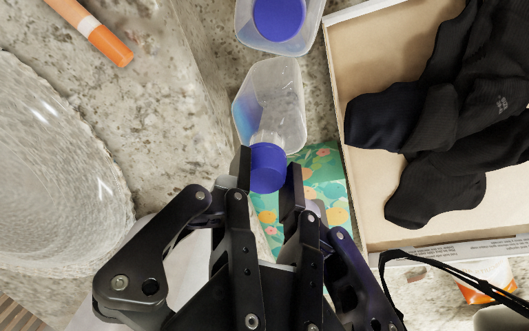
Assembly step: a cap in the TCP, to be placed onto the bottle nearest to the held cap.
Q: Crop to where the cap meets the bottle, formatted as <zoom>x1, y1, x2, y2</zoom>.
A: <zoom>210, 110, 310, 210</zoom>
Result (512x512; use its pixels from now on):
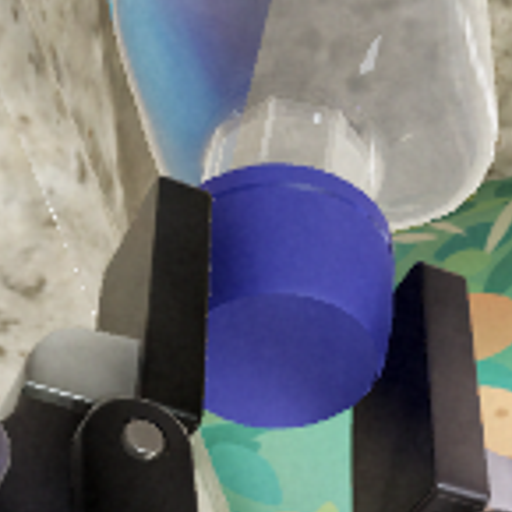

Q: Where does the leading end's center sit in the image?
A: (276, 248)

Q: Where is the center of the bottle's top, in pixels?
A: (279, 233)

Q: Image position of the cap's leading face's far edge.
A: (260, 329)

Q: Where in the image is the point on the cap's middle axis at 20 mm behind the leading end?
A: (277, 355)

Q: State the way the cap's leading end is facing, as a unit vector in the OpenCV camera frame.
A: [-0.01, -0.69, 0.72]

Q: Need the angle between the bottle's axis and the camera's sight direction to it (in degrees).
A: 33 deg

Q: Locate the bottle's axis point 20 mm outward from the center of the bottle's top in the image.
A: (266, 316)

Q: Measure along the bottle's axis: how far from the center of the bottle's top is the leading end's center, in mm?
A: 7.4 mm

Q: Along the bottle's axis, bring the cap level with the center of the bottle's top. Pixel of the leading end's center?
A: (281, 220)

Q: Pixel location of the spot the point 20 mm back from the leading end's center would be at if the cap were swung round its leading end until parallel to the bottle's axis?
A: (261, 336)

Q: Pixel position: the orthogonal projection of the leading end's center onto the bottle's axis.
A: (275, 262)

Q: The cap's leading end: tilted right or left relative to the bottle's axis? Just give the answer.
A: left

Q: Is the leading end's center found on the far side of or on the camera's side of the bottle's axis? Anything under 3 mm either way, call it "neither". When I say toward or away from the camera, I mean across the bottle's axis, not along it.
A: neither

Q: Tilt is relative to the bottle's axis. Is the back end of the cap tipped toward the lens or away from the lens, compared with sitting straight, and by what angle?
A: Away from the lens, 8°

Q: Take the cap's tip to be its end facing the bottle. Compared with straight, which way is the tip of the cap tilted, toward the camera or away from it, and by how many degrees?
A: Toward the camera, 8°
